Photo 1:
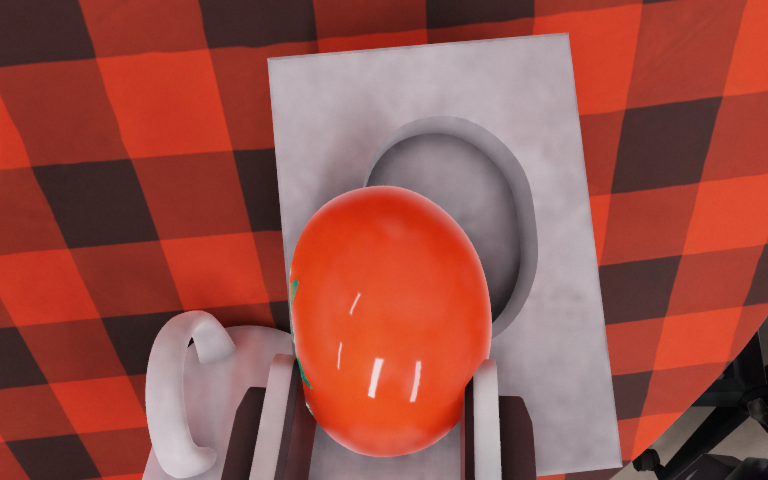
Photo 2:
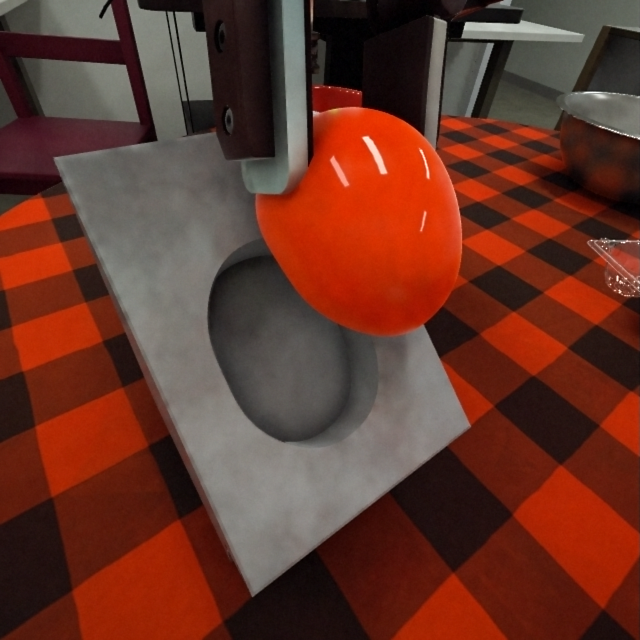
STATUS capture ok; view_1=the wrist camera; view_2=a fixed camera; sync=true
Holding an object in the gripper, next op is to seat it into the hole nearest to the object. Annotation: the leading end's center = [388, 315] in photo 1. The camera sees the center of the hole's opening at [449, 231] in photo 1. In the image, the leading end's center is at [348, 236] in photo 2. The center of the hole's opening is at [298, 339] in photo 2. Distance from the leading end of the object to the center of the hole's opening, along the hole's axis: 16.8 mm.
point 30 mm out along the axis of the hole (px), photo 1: [468, 218]
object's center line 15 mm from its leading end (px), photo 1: [394, 337]
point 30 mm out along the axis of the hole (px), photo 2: [348, 318]
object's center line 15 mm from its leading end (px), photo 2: [370, 197]
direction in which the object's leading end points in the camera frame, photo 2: [-0.27, 0.40, 0.88]
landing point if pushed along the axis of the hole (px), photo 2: [323, 257]
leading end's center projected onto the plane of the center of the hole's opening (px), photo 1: [386, 312]
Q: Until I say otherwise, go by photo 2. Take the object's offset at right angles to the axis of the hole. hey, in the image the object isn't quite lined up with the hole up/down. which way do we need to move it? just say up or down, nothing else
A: down
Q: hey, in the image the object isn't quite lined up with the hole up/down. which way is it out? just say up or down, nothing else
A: up
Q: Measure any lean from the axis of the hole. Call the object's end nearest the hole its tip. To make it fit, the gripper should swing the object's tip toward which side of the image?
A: Left
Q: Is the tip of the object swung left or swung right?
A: It's swung right.
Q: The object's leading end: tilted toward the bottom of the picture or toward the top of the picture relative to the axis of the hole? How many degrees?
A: 12° down
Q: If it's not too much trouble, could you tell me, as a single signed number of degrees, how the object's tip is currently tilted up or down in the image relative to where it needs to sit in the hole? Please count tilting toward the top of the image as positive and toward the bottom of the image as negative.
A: -12°
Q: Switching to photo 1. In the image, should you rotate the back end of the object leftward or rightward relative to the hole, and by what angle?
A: Leftward, 3°
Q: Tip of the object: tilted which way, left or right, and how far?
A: 3° to the left
